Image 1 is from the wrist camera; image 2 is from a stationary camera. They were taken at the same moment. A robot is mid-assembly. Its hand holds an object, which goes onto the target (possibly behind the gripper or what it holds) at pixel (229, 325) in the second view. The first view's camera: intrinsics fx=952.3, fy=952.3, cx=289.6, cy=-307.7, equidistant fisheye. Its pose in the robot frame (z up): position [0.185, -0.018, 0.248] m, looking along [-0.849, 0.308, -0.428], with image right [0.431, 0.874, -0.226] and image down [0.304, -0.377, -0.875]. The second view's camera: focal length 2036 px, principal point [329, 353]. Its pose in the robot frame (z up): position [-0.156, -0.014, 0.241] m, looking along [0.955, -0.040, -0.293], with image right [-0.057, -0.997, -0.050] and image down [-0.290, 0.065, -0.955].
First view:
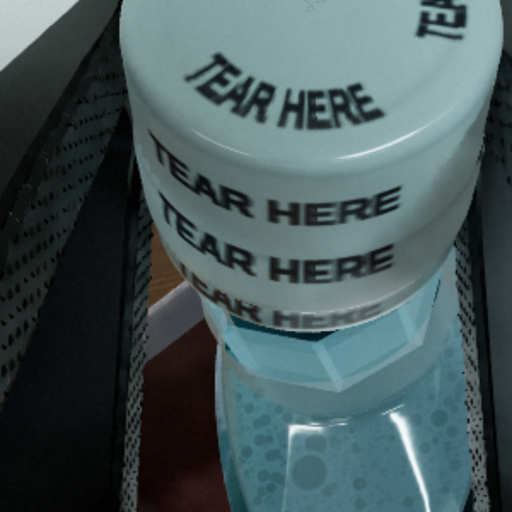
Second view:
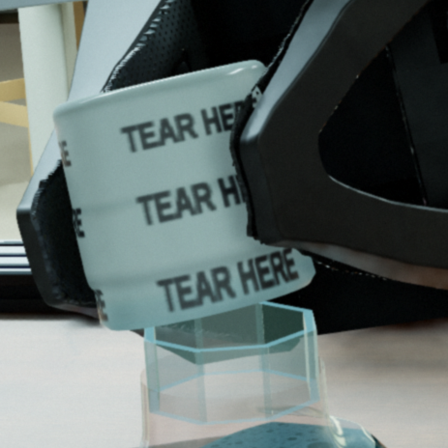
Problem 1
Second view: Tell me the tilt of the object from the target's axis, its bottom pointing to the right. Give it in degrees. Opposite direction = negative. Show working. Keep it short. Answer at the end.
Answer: Bottom at [209, 304]
30 mm back along its center line: [161, 99]
If it were straight, that would be at [195, 98]
The difference has a component of 34.6 px to the left
At about 7.14 px/mm, that's 34.6 / 7.14 = 4.8 mm
Its rear end leans asin(4.8 / 30) = 9° that way, so its bottom points to the right
Answer: 9

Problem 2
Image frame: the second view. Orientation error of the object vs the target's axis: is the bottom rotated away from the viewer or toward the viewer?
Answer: Toward

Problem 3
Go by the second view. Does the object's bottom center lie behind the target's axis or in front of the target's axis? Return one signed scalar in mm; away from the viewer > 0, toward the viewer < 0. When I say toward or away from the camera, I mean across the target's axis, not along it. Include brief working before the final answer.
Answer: The second view: bottom at [209, 304], target at [229, 325]
The first view: bottom at [308, 199], target at [305, 246]
Let g be the gap along the axis, d the offset away from the second view's camera, and s the offset to the right in the second view
s ≈ -2.6 mm
In the second view it looks 3.1 mm out along the axis: 0.96 g + 0.28 d = 3.1
In the first view it looks 4.6 mm out along the axis: 0.54 g - 0.83 d - 0.11 s = 4.6
Solving: g = 4.0 mm, d = -2.6 mm
Answer: -2.6
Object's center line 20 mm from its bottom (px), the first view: [310, 92]
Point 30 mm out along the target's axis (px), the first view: [228, 70]
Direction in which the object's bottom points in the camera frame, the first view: [0.01, 0.86, 0.51]
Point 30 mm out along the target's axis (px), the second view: [215, 121]
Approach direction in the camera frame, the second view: [0.05, 0.95, 0.29]
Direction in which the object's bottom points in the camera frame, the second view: [0.22, 0.97, 0.13]
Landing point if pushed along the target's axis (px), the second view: [211, 331]
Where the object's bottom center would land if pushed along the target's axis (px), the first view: [316, 218]

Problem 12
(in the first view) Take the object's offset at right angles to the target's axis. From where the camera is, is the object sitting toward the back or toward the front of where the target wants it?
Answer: back

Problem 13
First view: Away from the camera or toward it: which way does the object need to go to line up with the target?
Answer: toward

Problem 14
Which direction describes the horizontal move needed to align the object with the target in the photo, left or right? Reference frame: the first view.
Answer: Left

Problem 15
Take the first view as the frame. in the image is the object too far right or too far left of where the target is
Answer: too far right

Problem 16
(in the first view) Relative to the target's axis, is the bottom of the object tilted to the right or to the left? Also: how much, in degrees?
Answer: 11 degrees left

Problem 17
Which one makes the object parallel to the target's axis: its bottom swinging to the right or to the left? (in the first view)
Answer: Right
